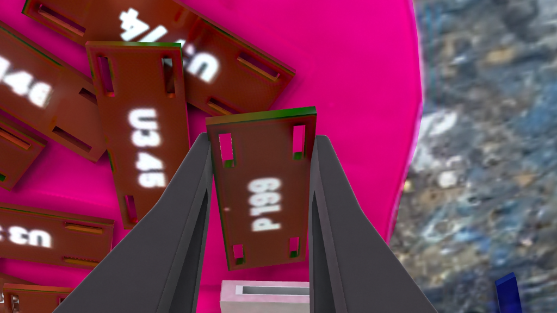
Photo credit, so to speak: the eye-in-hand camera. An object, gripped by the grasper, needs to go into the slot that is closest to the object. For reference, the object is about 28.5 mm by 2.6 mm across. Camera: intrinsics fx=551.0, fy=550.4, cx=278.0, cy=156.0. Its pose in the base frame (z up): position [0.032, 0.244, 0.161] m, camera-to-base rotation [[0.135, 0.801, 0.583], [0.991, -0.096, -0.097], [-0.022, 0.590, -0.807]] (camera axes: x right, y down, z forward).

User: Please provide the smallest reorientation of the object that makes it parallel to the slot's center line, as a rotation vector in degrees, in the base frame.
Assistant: [0, -4, 0]
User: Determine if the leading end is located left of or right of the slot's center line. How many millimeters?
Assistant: Left, 4.8 mm
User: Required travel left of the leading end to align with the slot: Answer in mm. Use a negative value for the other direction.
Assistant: -4.8
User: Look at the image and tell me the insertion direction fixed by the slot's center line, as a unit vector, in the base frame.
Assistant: [0.97, -0.13, -0.20]
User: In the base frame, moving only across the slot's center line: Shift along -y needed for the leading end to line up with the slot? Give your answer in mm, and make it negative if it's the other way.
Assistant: -4.8
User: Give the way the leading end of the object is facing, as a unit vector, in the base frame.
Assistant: [0.96, -0.14, -0.26]
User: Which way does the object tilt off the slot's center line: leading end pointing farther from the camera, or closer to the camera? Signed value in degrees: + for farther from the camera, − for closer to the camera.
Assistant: 4
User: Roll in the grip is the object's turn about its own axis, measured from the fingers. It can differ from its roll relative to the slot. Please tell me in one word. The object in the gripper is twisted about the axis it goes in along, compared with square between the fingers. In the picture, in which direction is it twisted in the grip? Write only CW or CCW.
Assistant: CCW
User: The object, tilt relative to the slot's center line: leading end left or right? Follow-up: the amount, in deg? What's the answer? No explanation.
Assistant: 0°
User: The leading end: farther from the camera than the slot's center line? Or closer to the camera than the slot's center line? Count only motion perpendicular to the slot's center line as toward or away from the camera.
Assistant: Farther
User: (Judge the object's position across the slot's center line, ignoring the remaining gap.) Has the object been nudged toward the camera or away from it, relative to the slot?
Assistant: Away from it
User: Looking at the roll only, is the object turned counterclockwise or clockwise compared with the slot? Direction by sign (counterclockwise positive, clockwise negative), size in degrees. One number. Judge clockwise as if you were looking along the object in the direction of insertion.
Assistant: 10
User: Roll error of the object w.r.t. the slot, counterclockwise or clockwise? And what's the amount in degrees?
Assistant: Counterclockwise, 10°
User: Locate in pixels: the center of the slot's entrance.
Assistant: x=279, y=290
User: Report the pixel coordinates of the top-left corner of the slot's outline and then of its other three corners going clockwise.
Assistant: x=242, y=286, x=317, y=287, x=317, y=295, x=242, y=293
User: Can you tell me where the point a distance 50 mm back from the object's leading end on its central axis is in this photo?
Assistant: x=263, y=183
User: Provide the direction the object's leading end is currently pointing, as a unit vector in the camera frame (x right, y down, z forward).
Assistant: [0.00, 0.62, 0.78]
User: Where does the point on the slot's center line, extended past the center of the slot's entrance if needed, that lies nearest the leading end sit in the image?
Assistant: x=279, y=266
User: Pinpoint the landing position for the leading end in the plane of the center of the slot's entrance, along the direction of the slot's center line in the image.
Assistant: x=267, y=287
